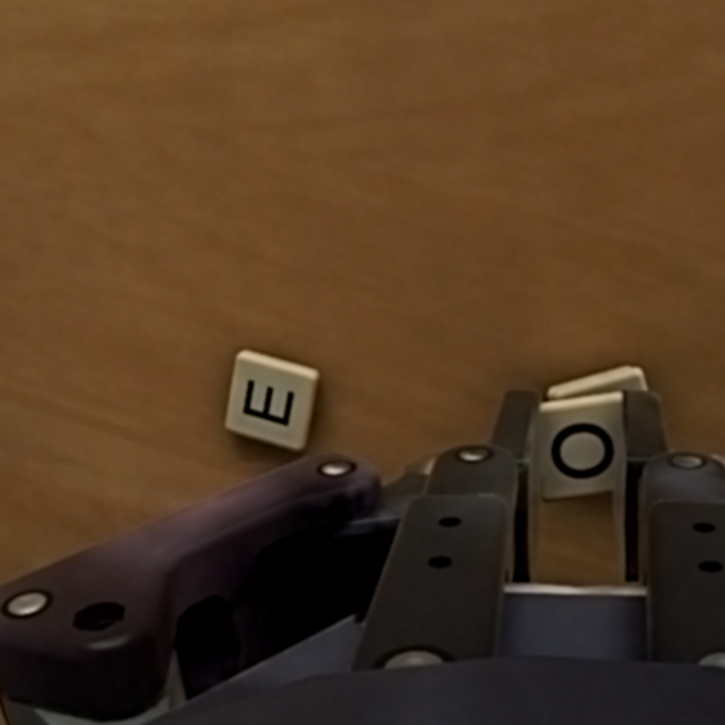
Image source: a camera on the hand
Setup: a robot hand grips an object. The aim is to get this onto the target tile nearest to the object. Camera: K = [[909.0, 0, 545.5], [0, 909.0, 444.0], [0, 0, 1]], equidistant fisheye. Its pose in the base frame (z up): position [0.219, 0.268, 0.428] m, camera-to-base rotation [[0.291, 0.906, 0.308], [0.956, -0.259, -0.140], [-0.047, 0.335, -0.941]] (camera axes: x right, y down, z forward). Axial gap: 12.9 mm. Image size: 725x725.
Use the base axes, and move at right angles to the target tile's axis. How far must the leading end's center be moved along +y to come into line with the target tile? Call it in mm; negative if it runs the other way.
5
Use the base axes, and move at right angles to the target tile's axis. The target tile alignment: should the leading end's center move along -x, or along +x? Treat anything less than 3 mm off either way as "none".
none
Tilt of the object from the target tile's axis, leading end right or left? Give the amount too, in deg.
0°
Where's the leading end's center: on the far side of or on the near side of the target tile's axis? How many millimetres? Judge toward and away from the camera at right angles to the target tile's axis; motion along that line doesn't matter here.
0 mm
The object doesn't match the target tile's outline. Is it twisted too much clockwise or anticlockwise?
clockwise
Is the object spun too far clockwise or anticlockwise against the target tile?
clockwise
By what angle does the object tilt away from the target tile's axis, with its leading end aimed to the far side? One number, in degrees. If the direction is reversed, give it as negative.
4
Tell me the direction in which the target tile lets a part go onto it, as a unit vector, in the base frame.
[0.00, 0.00, -1.00]
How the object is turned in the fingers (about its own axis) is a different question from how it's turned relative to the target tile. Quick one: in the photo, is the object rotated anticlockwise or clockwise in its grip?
It's rotated anticlockwise in its grip.
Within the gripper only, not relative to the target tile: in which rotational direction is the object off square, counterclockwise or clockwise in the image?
Counterclockwise
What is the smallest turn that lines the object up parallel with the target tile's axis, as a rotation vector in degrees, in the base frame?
[1, 4, 0]
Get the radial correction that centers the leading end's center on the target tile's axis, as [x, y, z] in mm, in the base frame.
[1.7, 5.1, 0.0]
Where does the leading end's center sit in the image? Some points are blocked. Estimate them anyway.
(582, 445)
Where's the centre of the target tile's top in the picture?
(609, 424)
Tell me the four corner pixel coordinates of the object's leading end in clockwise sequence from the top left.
(525, 404), (624, 390), (637, 484), (541, 497)
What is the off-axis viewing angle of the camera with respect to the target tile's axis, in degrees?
18°
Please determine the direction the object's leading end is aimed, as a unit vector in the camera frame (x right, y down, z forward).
[0.05, -0.27, 0.96]
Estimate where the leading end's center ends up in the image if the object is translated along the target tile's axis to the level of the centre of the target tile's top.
(582, 423)
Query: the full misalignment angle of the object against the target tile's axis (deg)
4°
